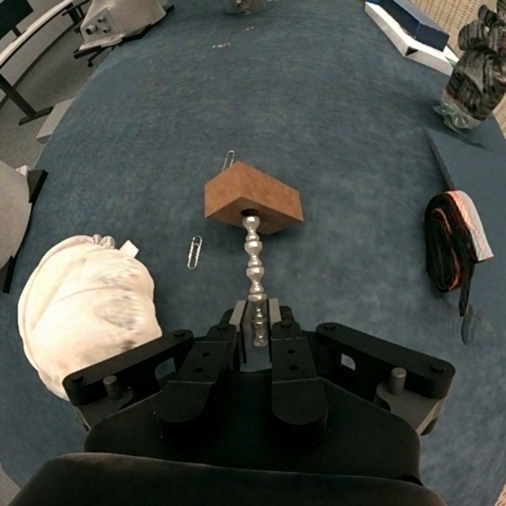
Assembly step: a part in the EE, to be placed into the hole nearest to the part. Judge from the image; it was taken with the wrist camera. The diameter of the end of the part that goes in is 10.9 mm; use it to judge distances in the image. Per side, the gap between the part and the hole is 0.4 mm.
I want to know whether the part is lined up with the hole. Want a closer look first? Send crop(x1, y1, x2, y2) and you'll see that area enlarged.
crop(210, 170, 310, 270)
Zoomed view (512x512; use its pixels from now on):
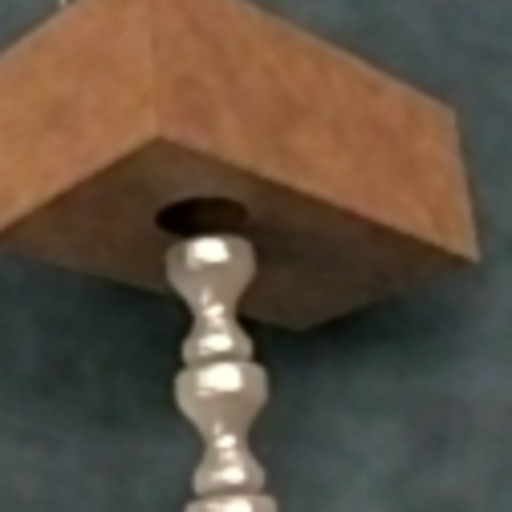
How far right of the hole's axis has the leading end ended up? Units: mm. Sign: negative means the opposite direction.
0.6
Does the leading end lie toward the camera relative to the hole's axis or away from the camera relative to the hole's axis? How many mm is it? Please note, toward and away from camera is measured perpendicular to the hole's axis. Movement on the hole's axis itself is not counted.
away, 3.9 mm
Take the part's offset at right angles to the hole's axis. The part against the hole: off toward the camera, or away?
away
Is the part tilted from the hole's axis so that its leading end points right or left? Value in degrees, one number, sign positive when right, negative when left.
0
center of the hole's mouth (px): [201, 217]
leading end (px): [208, 246]
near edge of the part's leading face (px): [207, 232]
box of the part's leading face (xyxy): [165, 232, 252, 259]
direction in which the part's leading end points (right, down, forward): [-0.08, -0.98, 0.18]
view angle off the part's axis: 72°
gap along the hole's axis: 2.3 mm
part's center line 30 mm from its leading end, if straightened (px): [229, 478]
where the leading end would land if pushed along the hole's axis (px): [207, 229]
